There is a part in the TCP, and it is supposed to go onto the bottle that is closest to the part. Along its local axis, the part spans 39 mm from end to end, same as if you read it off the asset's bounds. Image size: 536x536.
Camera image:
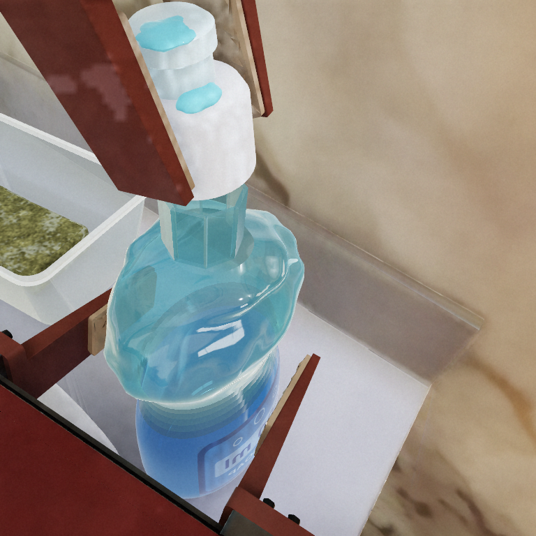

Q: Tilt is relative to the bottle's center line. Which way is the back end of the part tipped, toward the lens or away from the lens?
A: Toward the lens
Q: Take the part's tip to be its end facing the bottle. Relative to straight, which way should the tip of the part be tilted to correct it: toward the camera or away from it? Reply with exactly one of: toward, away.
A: toward
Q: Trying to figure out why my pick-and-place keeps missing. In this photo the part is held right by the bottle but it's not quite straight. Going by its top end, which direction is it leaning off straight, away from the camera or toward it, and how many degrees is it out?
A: Toward the camera, 3°
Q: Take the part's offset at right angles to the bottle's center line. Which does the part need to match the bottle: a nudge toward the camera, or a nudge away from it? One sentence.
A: It needs a nudge toward the camera.
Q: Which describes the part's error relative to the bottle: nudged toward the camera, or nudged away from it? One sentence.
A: It's nudged away from the camera.
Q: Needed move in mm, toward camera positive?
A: 6.4 mm
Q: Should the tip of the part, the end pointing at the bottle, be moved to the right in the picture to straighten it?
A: No
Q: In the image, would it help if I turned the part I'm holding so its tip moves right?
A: No
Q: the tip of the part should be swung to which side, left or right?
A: left
